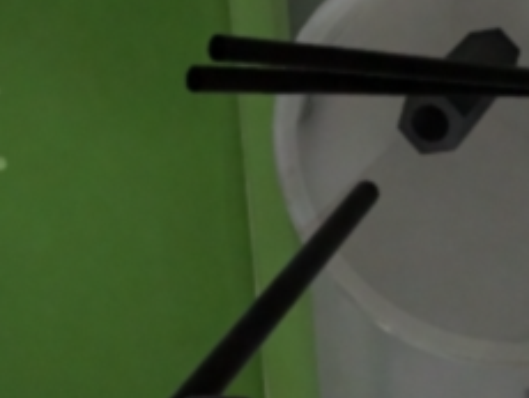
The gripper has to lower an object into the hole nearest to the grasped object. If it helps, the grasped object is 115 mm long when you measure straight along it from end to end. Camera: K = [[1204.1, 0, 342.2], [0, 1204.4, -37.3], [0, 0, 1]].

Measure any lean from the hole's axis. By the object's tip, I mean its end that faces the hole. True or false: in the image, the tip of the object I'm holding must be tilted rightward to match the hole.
True

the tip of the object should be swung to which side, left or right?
right

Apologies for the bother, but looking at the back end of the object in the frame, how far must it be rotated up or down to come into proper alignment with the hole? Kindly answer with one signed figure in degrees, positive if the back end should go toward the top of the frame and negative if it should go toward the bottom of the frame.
-2°
